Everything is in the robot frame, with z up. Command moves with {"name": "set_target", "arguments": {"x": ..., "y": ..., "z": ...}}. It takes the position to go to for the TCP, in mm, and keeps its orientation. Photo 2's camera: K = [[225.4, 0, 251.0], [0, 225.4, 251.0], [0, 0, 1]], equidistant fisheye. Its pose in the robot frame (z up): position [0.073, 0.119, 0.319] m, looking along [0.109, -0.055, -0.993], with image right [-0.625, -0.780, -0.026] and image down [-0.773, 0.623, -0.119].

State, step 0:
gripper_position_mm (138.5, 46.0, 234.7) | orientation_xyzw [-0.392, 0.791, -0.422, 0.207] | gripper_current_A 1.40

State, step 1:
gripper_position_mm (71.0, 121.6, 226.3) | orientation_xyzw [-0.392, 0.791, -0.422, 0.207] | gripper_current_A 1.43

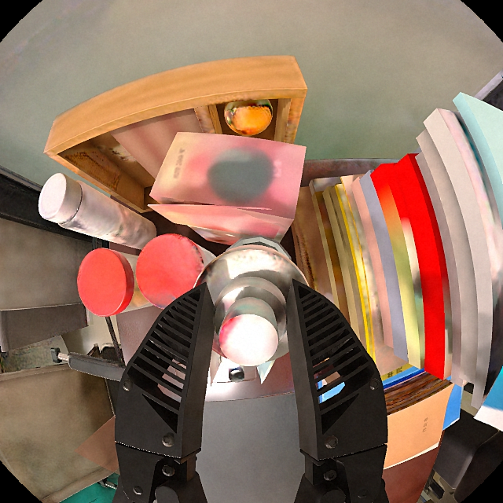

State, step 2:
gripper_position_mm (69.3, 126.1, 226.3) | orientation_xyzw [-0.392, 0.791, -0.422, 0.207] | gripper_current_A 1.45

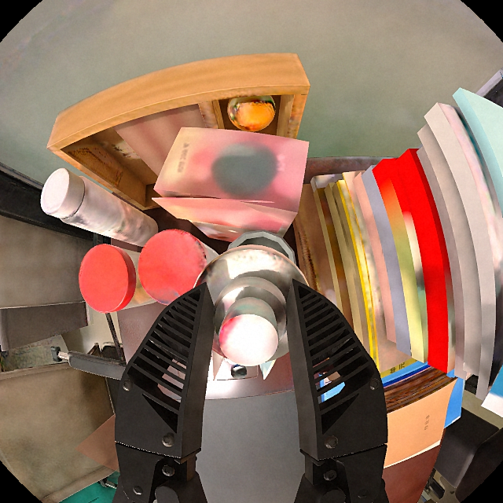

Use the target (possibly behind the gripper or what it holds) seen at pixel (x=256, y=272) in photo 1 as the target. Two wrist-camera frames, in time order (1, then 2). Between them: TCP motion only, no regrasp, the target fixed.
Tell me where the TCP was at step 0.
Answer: (138.5, 46.0, 234.7)
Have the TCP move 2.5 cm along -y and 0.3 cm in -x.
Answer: {"name": "set_target", "arguments": {"x": 66.3, "y": 101.1, "z": 226.3}}
